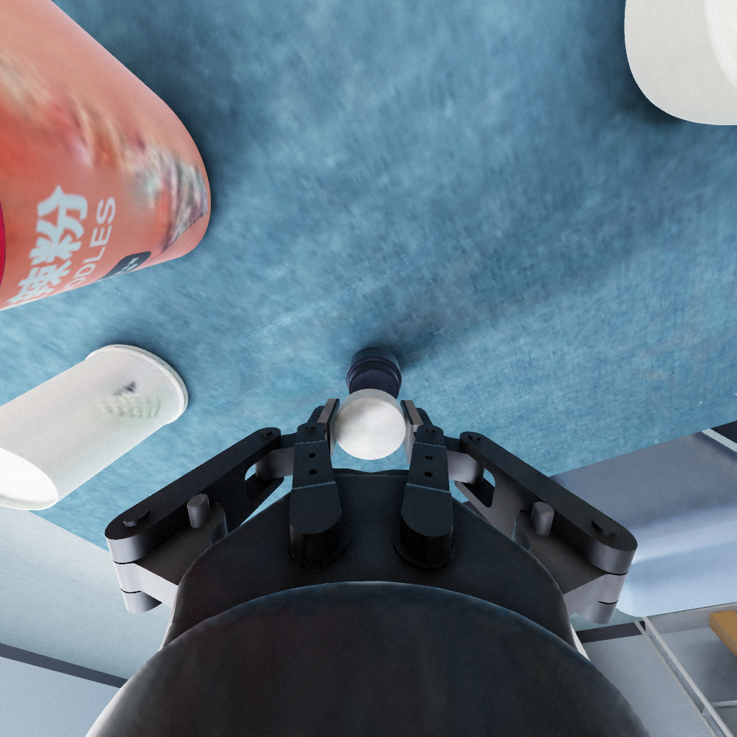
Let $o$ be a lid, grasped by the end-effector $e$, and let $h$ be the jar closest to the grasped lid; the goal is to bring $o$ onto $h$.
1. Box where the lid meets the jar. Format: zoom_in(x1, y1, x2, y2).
zoom_in(280, 330, 410, 460)
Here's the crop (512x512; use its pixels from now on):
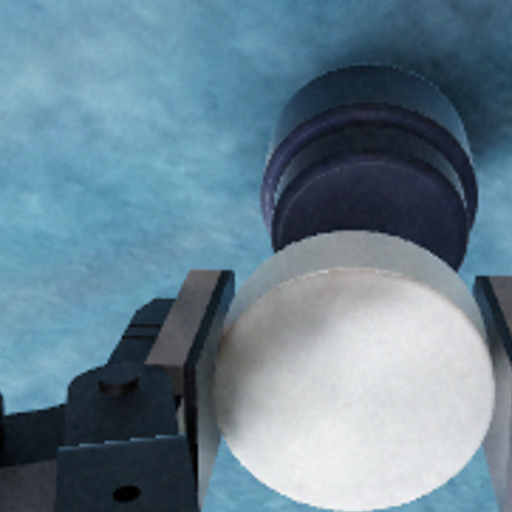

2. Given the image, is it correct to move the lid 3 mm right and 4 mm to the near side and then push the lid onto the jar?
Not yet. Tilt the lid's rear end 8° to the far side, pivoting on its leading end. Then make that move, and guide it straight on.
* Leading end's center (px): (353, 349)
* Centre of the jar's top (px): (370, 242)
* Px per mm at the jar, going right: 5.8
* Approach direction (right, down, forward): [0.01, -0.47, 0.88]
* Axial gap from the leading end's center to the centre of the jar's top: 23 mm
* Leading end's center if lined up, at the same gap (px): (371, 328)
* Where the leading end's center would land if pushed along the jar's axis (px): (354, 260)
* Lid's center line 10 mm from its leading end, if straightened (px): (353, 395)
